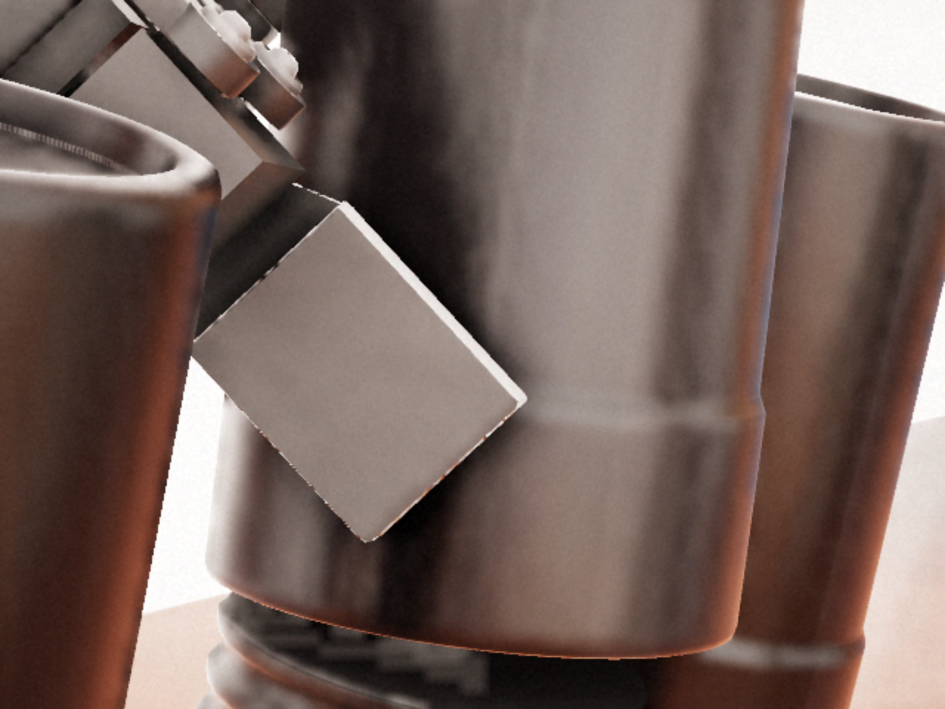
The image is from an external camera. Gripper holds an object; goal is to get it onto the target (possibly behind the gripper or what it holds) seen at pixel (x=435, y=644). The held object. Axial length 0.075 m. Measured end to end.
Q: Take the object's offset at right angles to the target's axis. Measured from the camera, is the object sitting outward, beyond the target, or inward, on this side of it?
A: Outward
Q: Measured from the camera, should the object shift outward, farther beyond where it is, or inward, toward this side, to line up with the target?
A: Inward
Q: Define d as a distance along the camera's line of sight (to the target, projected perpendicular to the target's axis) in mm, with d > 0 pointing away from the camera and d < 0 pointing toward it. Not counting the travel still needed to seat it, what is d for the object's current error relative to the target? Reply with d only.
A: 1.9
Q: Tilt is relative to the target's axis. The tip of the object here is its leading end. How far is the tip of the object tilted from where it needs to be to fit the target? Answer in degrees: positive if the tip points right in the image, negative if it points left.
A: +6°
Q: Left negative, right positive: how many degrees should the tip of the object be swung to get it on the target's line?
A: -6°
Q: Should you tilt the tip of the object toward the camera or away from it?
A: away
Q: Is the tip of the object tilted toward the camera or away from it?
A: toward
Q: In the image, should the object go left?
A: Yes
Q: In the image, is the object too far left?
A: No
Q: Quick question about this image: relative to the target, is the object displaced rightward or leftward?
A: It's displaced rightward.
